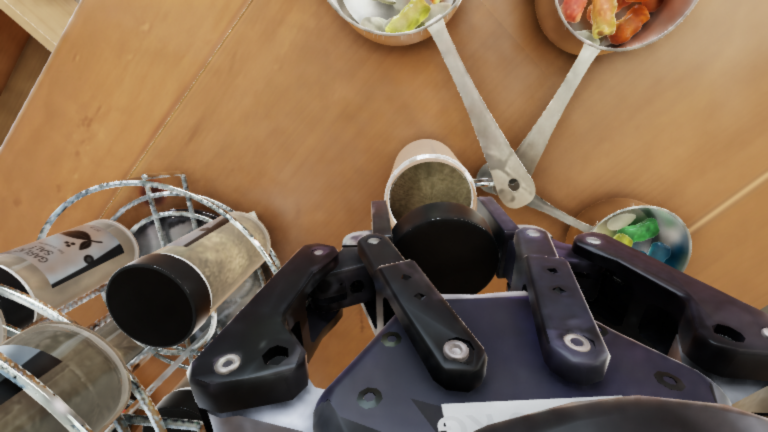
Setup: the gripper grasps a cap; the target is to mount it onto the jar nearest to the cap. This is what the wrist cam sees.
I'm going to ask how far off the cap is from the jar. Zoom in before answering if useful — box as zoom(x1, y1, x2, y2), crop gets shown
zoom(350, 110, 590, 350)
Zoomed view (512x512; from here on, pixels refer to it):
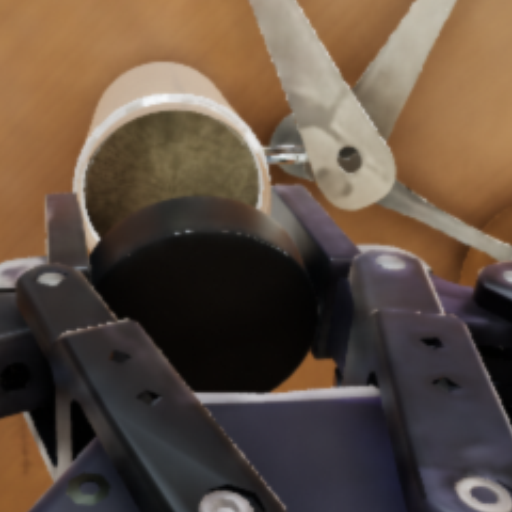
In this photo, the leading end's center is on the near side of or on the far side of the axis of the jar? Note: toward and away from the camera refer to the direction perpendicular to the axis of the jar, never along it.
Far side
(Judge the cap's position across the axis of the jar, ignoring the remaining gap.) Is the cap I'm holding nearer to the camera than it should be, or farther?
It's farther than it should be.
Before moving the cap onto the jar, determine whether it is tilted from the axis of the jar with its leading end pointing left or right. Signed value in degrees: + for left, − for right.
+1
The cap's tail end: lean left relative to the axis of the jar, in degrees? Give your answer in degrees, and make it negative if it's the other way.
-1
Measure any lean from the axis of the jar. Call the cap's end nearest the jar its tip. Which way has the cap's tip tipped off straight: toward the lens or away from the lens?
Toward the lens, by 15°.
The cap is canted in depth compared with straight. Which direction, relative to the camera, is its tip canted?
Toward the camera
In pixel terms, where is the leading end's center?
[190, 291]
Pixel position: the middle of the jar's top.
[171, 194]
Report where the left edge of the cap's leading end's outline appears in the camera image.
[81, 310]
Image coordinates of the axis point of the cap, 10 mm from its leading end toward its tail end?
[197, 323]
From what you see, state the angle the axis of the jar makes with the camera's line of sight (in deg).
15
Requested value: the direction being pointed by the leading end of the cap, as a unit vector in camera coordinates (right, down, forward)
[0.00, -0.52, 0.85]
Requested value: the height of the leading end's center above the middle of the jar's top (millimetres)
18
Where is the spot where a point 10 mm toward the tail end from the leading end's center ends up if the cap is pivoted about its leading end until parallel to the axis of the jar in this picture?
[194, 311]
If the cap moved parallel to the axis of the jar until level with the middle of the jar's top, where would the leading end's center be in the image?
[185, 260]
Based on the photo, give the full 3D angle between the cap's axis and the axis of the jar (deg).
15
